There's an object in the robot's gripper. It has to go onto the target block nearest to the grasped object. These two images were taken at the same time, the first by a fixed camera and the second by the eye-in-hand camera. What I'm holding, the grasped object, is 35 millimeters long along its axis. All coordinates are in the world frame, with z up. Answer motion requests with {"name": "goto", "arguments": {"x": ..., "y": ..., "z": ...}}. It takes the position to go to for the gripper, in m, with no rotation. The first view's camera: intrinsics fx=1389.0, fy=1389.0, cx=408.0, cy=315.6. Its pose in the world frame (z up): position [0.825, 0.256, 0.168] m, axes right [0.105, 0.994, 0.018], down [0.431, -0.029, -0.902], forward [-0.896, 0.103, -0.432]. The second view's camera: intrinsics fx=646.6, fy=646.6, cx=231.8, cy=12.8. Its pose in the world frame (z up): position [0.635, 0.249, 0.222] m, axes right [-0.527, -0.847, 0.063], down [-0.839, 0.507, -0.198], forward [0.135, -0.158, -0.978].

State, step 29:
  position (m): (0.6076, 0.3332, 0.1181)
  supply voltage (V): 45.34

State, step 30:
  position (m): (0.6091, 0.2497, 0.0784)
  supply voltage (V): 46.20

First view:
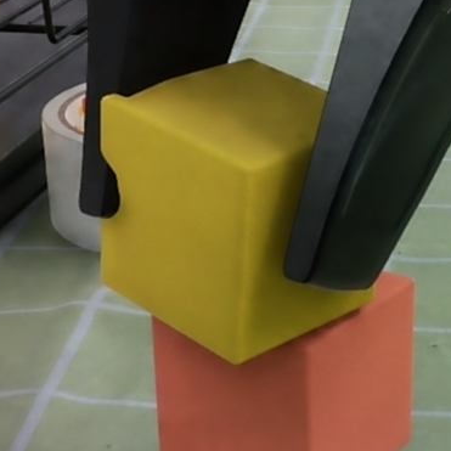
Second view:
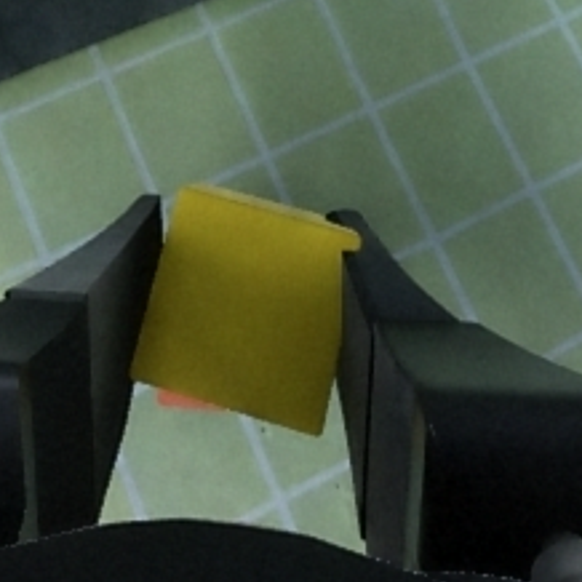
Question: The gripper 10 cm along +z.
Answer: {"name": "goto", "arguments": {"x": 0.6091, "y": 0.2497, "z": 0.1784}}
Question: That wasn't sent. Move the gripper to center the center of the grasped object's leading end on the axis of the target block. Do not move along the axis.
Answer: {"name": "goto", "arguments": {"x": 0.5999, "y": 0.2580, "z": 0.0784}}
